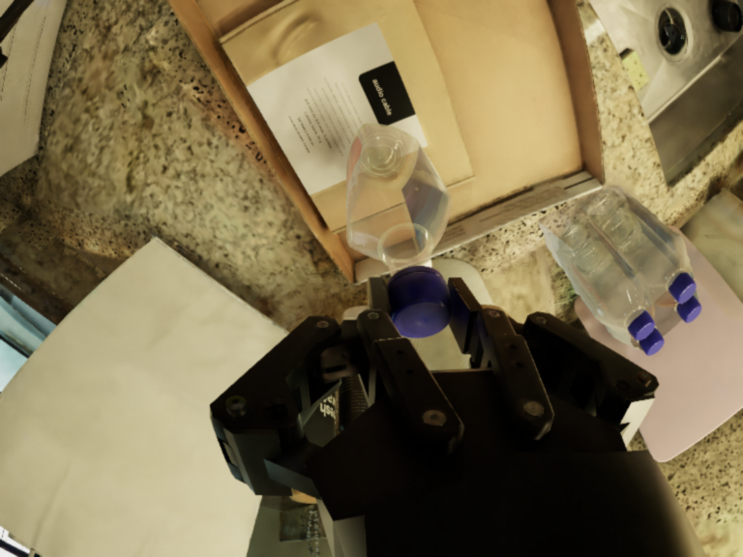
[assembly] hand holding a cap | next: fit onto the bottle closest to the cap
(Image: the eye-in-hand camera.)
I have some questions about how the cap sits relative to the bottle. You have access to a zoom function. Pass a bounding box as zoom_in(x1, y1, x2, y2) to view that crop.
zoom_in(350, 230, 460, 340)
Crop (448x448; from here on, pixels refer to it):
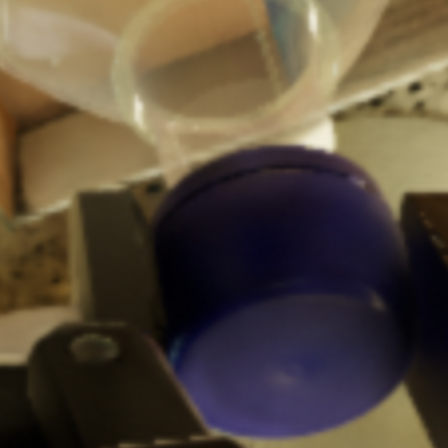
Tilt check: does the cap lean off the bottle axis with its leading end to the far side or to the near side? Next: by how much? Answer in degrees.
near side, 4°
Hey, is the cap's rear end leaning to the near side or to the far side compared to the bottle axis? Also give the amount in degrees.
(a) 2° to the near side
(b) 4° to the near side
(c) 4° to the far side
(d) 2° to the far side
c
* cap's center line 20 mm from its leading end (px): [291, 358]
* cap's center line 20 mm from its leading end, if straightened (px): [296, 349]
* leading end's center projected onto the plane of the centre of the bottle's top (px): [248, 153]
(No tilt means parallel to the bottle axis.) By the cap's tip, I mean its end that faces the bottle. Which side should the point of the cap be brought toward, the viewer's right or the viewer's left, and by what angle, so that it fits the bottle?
The viewer's left, 2°
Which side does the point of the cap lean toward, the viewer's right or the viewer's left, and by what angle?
The viewer's right, 2°
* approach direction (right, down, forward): [-0.06, -0.64, 0.77]
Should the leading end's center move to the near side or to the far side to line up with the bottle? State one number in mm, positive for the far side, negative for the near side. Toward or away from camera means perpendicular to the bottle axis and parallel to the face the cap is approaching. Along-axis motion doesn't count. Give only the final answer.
-0.1
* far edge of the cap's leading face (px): [286, 308]
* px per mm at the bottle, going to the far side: 6.0
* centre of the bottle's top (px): [247, 152]
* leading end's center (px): [267, 231]
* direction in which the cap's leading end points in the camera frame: [-0.05, -0.69, 0.72]
